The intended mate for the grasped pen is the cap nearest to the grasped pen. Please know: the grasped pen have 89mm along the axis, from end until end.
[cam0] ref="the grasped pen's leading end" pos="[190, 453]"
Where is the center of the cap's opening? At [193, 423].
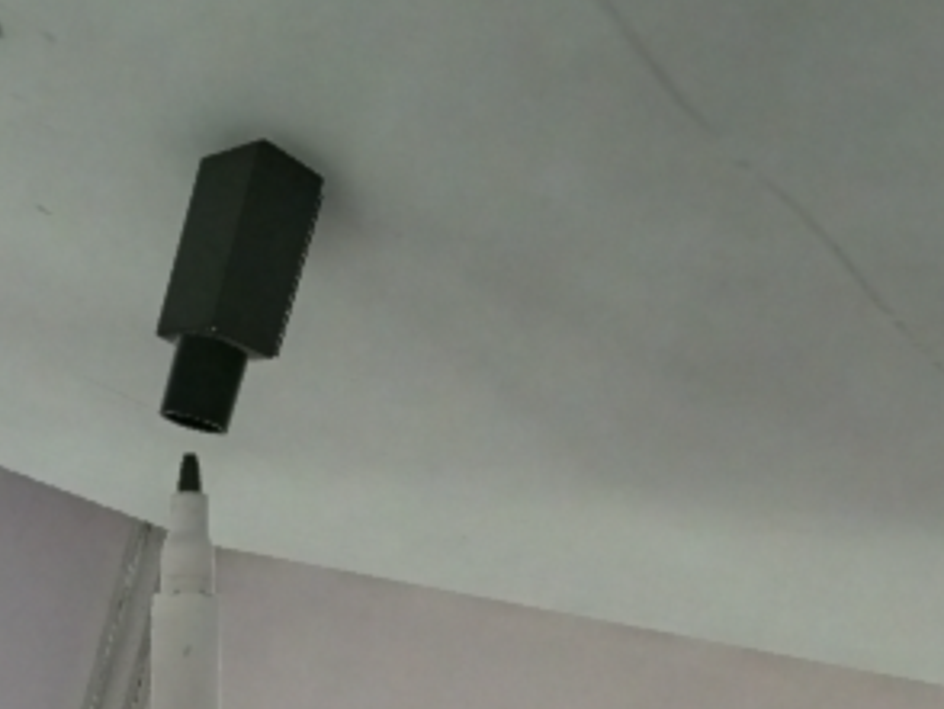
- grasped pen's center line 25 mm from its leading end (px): [186, 646]
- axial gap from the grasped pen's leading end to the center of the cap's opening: 3 mm
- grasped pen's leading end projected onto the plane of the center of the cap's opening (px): [196, 427]
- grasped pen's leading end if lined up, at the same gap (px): [186, 449]
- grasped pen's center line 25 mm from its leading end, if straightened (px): [140, 639]

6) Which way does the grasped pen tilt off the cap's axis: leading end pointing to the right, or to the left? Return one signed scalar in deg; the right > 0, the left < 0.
-14

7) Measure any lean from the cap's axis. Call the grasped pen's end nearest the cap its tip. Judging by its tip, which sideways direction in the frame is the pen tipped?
Left

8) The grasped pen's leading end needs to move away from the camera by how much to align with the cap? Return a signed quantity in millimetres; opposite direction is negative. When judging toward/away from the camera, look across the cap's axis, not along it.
-2
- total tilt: 14°
